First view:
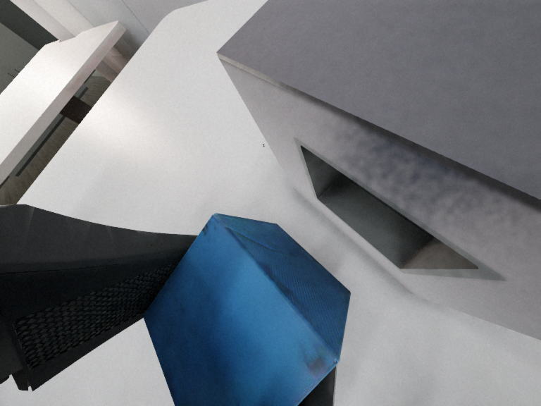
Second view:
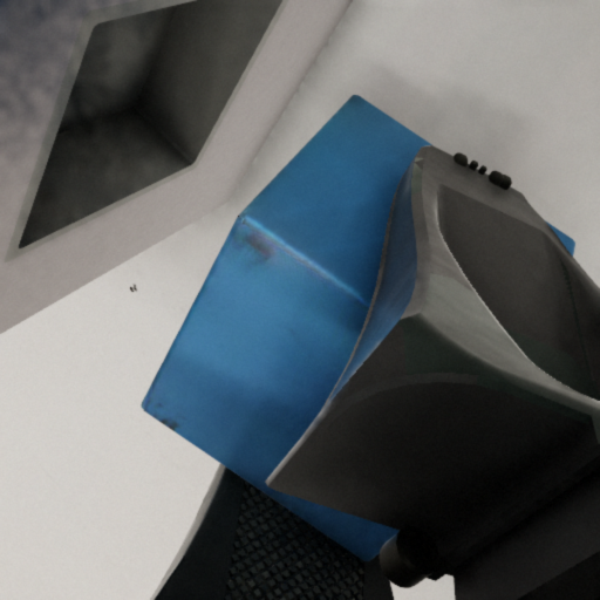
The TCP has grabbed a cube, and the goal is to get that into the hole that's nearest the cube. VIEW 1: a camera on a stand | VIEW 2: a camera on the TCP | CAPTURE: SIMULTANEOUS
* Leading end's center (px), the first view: [293, 257]
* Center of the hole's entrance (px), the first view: [357, 215]
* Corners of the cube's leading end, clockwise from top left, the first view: [213, 211], [276, 222], [352, 292], [341, 363]
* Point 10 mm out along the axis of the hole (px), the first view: [338, 233]
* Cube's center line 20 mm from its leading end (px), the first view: [263, 294]
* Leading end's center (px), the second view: [247, 247]
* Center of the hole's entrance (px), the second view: [157, 112]
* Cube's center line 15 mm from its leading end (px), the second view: [316, 293]
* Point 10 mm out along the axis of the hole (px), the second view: [194, 149]
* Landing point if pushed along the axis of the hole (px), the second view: [135, 135]
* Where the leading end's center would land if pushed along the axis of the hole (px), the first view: [348, 205]
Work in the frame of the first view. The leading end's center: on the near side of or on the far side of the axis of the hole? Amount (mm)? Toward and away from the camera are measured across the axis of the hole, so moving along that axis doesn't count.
2.9 mm to the near side
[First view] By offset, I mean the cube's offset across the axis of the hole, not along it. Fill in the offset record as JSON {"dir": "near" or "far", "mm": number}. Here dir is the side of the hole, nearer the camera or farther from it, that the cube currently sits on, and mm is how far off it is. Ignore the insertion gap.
{"dir": "near", "mm": 2.9}
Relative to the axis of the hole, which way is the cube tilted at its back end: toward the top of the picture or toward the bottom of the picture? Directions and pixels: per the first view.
Down
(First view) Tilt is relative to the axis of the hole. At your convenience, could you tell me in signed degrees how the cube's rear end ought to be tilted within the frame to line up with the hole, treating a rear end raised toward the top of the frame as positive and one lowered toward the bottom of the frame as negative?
+6.4°
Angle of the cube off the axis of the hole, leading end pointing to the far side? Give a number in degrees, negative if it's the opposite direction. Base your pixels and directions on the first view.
-9.9
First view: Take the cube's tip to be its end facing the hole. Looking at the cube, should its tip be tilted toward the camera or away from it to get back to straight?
away
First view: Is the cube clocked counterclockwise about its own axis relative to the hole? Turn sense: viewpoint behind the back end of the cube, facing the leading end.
No
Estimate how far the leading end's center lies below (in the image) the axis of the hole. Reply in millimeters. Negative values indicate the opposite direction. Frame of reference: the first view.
-5.1
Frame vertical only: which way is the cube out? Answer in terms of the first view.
Toward the top
